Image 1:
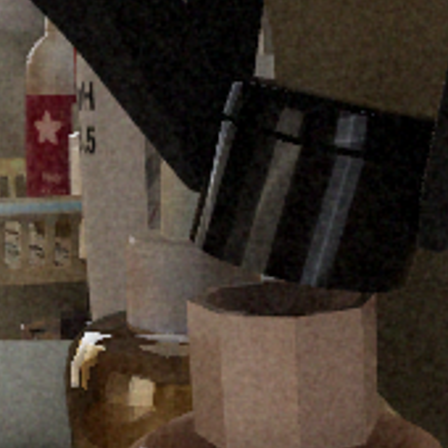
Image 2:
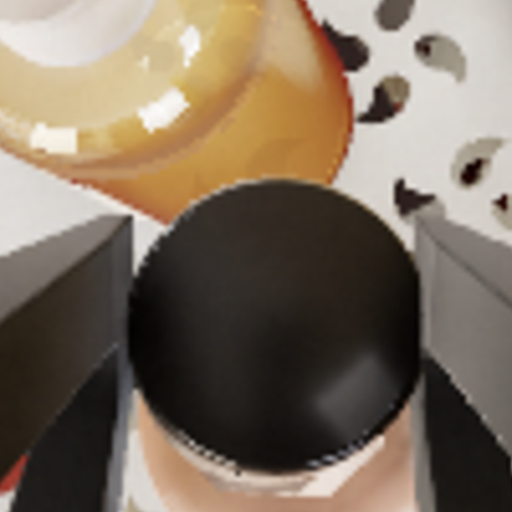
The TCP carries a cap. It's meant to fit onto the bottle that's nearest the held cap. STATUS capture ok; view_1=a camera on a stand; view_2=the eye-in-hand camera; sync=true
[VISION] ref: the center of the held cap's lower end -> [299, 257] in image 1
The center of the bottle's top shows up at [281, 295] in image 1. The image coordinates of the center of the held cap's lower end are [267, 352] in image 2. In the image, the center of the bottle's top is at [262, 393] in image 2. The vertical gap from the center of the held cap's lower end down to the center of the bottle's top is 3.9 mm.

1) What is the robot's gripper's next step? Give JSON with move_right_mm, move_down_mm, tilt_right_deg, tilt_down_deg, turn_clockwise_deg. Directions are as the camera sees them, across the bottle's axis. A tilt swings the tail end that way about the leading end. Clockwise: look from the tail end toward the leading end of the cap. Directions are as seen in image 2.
{"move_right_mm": -1.4, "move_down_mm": 3.8, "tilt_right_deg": -13, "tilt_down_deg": 0, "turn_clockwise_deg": 0}
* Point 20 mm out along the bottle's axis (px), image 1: [279, 121]
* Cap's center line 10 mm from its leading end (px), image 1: [317, 175]
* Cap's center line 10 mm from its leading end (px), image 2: [267, 340]
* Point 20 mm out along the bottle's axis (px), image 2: [210, 376]
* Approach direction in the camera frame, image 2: [0.25, 0.39, 0.88]
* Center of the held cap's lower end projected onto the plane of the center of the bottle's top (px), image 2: [275, 356]
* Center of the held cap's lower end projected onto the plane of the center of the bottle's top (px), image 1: [300, 289]
